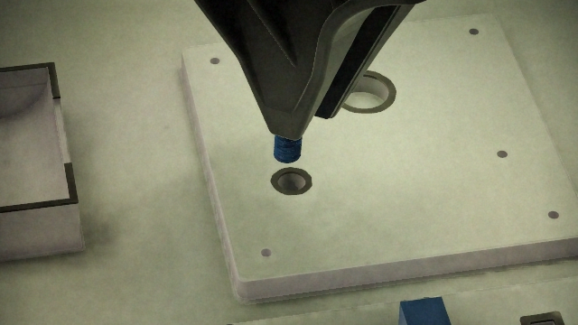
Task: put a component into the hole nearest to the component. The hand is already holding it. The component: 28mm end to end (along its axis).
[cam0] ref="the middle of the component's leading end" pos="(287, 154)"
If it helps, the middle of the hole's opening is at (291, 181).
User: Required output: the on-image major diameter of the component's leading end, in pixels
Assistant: 28 px
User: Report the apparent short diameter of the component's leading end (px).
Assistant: 19 px
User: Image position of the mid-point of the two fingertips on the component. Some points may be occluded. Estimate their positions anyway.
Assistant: (305, 124)
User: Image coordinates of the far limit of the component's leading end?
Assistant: (287, 145)
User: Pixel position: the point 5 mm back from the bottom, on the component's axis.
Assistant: (288, 143)
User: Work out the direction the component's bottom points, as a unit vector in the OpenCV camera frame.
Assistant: [-0.05, 0.72, 0.69]
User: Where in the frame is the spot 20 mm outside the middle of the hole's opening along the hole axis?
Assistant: (293, 134)
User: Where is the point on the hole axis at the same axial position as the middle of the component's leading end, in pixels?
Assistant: (293, 139)
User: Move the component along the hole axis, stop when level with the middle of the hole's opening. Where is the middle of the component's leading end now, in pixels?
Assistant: (285, 196)
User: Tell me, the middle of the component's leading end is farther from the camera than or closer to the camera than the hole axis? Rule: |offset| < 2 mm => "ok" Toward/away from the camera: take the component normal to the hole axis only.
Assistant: Closer
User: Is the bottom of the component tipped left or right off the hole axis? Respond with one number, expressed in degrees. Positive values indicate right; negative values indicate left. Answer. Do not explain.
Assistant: -1.6
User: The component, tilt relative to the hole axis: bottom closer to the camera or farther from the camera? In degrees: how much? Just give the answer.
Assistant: Farther, 0.4°
